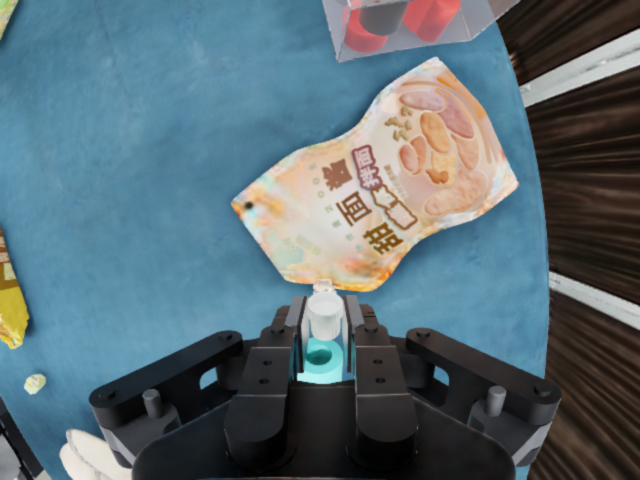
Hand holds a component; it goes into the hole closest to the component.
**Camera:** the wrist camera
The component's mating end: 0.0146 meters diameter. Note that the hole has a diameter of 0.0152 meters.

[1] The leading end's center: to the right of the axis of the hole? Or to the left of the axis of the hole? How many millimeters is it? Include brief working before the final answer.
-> Leading end at [325, 330], hole at [318, 354]
Gap along the axis ≈ 23.4 mm
Pushed straight in, it lands at [325, 358]
Its miss has a component of 7.2 px to the right
Scale that way ≈ 1.79 px/mm
Offset = 7.2 / 1.79 = 4.0 mm
Answer: right, 4.0 mm

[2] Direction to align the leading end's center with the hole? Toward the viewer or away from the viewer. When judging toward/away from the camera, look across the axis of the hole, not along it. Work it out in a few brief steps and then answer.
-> Leading end at [325, 330], hole at [318, 354]
Gap along the axis ≈ 23.4 mm
Pushed straight in, it lands at [325, 358]
Its miss has a component of 3.8 px toward the viewer
Scale that way ≈ 1.38 px/mm
Offset = 3.8 / 1.38 = 2.8 mm
Answer: away
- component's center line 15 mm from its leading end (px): [325, 309]
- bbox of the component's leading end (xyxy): [311, 320, 340, 341]
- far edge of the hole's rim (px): [318, 344]
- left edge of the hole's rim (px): [304, 354]
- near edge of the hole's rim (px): [318, 365]
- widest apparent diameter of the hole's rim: 27 px
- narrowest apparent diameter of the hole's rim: 21 px
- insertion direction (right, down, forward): [0.02, 0.85, 0.52]
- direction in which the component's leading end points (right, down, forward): [0.03, 0.86, 0.52]
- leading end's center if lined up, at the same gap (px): [317, 326]
